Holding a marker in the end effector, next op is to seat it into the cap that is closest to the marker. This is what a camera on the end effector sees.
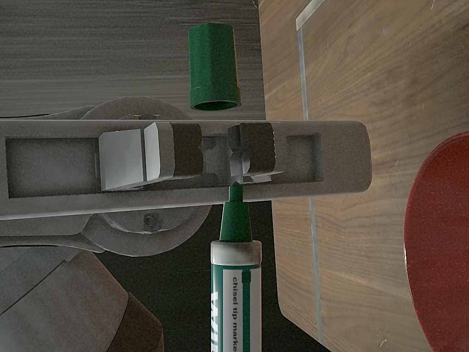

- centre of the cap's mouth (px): (215, 106)
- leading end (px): (236, 180)
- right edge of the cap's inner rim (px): (237, 104)
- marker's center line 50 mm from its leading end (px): (236, 333)
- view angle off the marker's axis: 87 deg
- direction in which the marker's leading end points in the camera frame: [0.00, -1.00, 0.06]
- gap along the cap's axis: 25.9 mm
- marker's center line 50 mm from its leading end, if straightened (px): (245, 333)
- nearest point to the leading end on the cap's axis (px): (220, 182)
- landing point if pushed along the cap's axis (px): (231, 103)
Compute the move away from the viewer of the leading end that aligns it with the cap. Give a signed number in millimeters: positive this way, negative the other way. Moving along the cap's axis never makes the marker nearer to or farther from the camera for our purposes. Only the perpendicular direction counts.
2.0
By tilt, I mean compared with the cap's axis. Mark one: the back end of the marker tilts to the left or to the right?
left
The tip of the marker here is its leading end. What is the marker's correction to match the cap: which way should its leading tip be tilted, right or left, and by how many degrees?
Left, 4 degrees
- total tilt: 4 deg
